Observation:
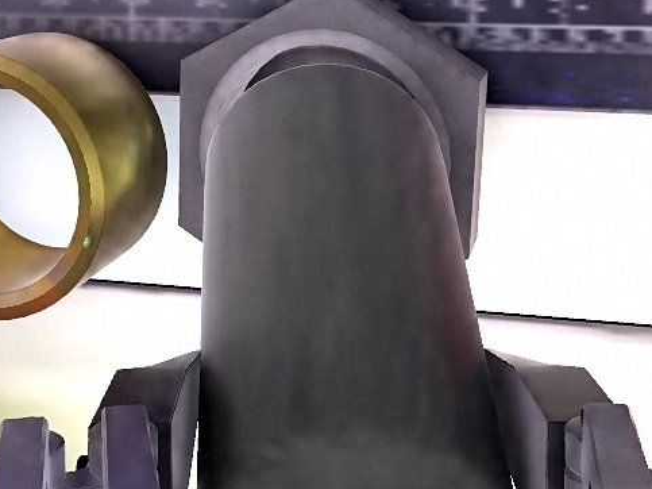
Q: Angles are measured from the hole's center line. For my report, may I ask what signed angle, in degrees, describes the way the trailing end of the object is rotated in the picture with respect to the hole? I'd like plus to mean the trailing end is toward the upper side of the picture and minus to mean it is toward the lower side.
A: -17°

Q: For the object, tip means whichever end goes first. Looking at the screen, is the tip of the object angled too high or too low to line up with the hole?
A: Too high

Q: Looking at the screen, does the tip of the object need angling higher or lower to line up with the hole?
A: Lower

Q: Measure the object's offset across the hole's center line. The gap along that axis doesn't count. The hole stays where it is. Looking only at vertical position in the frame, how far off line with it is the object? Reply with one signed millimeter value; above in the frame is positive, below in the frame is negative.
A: +1 mm

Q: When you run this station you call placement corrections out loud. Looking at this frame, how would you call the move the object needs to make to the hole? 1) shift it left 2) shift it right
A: 1

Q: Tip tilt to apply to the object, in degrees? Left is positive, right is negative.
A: -16°
